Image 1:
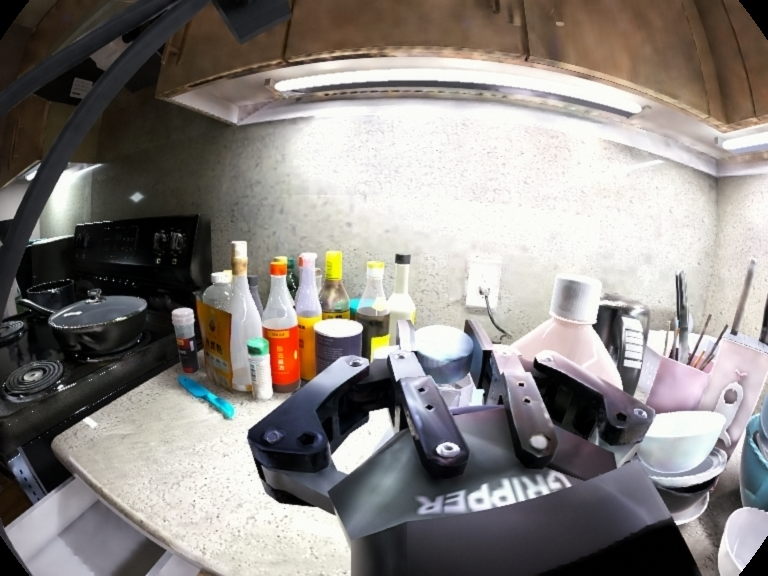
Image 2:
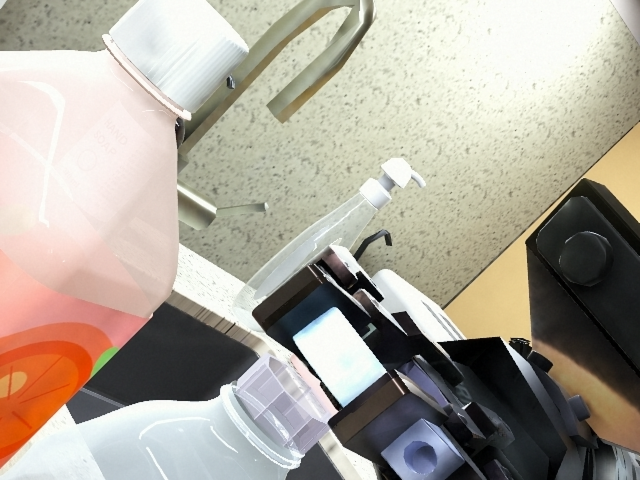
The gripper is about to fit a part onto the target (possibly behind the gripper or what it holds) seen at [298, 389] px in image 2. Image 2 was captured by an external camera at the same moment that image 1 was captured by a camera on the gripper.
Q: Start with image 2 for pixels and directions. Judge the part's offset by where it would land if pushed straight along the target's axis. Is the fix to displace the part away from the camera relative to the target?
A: Yes
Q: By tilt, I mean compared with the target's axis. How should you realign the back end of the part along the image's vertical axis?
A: Tilt it up
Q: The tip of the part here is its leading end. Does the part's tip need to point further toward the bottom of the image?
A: Yes
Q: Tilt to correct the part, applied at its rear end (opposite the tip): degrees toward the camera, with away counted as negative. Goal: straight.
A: 10°
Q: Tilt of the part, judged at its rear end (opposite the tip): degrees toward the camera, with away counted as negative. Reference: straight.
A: -10°
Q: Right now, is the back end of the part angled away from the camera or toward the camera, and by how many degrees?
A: Away from the camera, 10 degrees
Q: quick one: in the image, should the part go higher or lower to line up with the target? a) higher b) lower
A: a
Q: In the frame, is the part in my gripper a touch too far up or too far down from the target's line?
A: down
